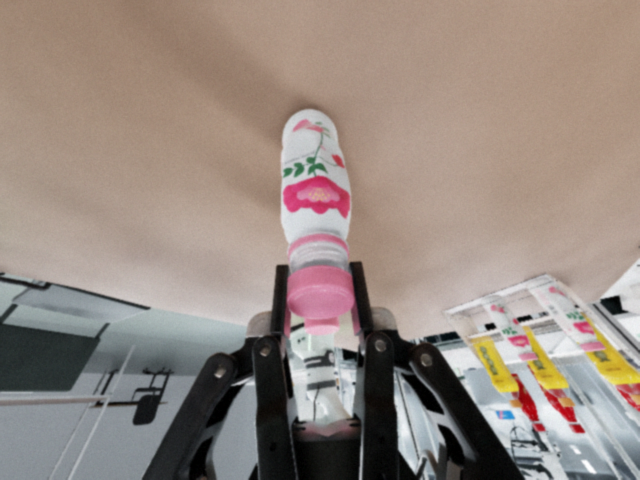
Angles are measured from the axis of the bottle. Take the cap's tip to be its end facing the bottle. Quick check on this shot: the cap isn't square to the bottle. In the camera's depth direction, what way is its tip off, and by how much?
Away from the camera, 6°
